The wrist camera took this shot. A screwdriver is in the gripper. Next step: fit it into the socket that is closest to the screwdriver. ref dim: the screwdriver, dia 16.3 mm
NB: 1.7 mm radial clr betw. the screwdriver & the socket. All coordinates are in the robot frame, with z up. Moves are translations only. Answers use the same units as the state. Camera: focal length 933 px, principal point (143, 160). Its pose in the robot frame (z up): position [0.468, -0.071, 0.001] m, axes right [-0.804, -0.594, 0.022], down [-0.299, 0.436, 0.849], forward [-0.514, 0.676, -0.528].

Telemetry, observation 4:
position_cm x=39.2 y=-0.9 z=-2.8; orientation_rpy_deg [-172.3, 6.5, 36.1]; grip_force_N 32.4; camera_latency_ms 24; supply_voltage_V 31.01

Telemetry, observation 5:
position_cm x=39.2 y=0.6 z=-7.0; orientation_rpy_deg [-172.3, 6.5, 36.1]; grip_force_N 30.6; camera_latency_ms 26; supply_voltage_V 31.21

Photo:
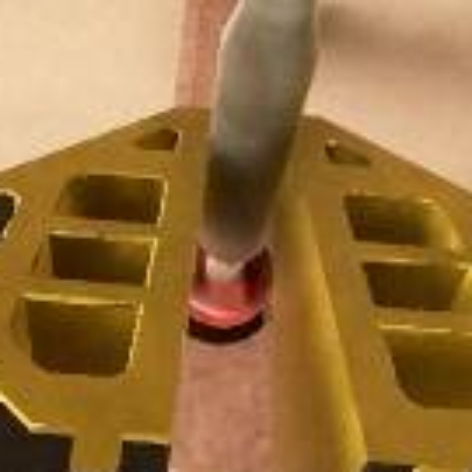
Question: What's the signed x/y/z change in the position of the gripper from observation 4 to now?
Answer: x=0.0 y=1.5 z=-4.2

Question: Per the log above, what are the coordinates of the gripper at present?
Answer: x=39.2 y=0.6 z=-7.0

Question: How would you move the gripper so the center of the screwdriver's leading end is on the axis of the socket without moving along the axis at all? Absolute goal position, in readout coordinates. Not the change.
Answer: x=39.2 y=0.6 z=-7.0

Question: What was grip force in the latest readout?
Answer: 30.6 N
